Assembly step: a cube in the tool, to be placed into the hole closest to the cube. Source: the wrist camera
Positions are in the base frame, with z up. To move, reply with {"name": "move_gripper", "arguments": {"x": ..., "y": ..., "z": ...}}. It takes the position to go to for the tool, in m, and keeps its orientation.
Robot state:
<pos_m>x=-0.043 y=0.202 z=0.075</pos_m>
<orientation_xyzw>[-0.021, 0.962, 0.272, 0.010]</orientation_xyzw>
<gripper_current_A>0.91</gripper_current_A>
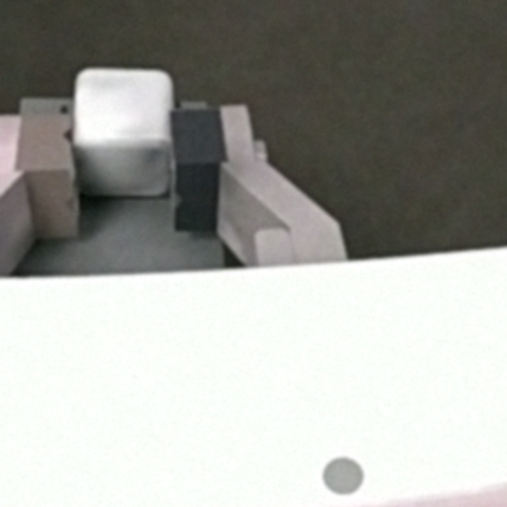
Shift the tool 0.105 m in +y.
{"name": "move_gripper", "arguments": {"x": -0.043, "y": 0.307, "z": 0.075}}
